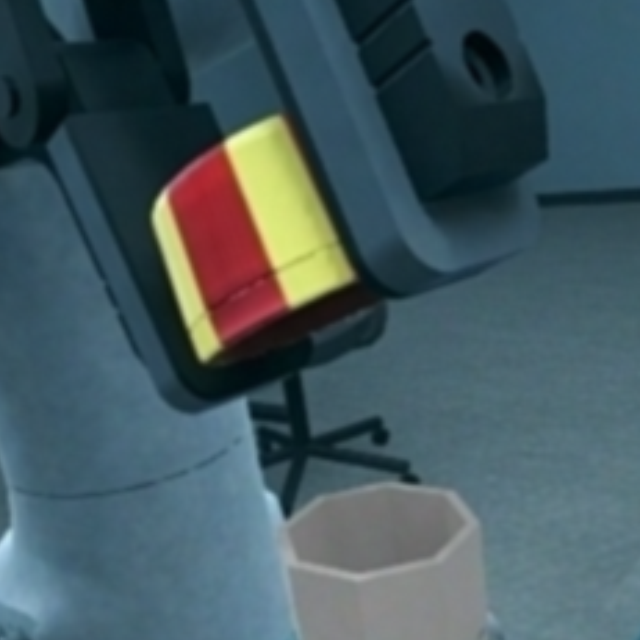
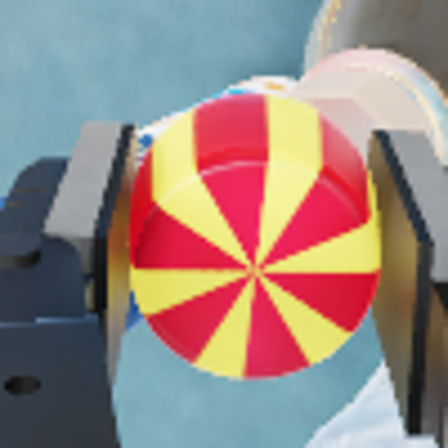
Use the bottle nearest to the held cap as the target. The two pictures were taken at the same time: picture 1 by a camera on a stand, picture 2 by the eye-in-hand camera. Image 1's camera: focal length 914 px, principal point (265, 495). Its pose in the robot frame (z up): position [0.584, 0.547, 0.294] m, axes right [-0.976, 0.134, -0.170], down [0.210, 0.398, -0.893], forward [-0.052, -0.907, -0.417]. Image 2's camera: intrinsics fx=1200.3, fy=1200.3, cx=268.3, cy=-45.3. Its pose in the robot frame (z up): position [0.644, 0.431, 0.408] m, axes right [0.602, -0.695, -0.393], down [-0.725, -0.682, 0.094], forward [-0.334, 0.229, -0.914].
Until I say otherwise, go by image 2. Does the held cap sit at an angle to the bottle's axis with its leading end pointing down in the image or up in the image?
Up
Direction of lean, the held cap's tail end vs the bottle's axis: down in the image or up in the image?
Down
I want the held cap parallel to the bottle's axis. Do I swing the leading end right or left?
Right
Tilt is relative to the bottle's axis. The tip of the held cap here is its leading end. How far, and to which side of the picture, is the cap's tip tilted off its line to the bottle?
24.7° to the left
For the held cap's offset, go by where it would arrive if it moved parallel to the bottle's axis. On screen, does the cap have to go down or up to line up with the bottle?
Down
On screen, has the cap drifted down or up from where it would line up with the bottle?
Up
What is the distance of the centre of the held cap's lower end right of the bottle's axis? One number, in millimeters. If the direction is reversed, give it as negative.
0.1
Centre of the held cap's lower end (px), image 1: (331, 310)
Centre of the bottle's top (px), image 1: (374, 526)
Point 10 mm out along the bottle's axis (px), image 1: (364, 454)
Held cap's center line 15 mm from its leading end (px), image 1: (278, 187)
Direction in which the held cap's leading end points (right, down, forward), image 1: [0.39, 0.92, 0.04]
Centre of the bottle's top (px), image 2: (328, 167)
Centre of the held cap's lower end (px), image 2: (252, 207)
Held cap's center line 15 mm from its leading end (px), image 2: (254, 259)
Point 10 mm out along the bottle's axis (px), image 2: (304, 185)
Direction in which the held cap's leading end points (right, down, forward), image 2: [-0.03, -0.21, 0.98]
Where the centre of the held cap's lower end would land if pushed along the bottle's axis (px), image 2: (329, 153)
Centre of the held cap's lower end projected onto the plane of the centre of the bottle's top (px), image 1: (363, 534)
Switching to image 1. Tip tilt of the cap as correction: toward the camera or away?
As correction, the tip should be tilted 21.0° away from the camera.
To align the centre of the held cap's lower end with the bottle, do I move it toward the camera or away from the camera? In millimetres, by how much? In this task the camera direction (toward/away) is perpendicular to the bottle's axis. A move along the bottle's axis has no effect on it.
Away, 1.7 mm
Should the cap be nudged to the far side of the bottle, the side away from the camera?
Yes
